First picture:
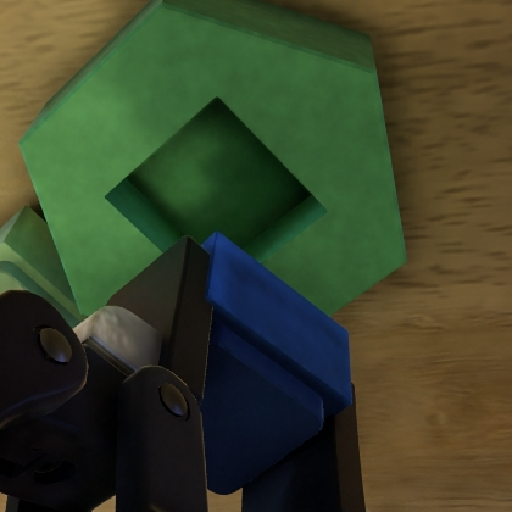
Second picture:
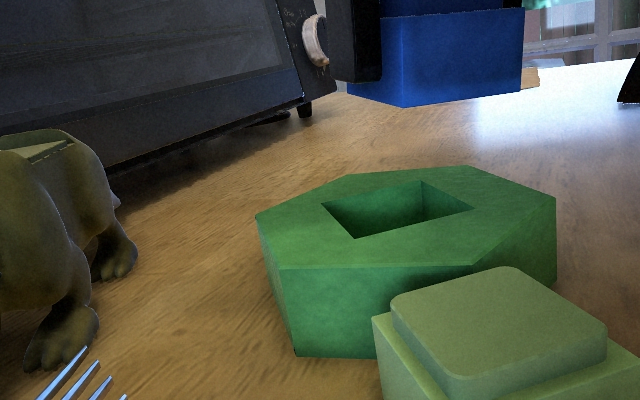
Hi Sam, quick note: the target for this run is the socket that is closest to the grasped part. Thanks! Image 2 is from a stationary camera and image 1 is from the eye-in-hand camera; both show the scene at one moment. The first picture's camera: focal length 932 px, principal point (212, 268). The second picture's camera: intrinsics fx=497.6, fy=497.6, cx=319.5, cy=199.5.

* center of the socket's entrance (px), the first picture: (215, 204)
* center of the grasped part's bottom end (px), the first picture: (226, 332)
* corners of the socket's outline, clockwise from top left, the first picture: (103, 196), (217, 95), (328, 211), (213, 300)
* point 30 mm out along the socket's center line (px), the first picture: (200, 277)
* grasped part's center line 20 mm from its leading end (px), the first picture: (218, 407)
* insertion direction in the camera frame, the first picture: [0.09, -0.50, 0.86]
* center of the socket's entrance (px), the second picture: (391, 205)
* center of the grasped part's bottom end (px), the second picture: (427, 92)
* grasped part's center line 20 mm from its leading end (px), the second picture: (427, 10)
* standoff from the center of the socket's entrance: 30 mm
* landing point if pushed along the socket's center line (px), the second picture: (437, 200)
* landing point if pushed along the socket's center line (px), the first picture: (237, 254)

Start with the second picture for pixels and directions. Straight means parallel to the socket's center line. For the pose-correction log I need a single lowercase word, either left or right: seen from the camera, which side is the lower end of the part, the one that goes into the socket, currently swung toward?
left

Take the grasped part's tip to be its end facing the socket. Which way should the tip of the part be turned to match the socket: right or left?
Right

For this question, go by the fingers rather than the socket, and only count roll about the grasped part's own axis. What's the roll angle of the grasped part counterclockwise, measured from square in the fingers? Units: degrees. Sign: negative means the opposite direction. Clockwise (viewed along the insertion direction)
+5

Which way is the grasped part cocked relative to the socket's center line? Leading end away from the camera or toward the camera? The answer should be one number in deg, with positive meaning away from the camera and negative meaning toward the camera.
+1

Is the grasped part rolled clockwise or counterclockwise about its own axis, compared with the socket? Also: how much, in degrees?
counterclockwise, 5 degrees

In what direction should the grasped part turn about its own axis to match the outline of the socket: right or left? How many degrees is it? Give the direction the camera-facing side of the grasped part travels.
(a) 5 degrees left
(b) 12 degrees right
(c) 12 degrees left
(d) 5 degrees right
a

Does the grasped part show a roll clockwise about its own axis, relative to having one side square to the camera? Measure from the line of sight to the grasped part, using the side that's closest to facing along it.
no
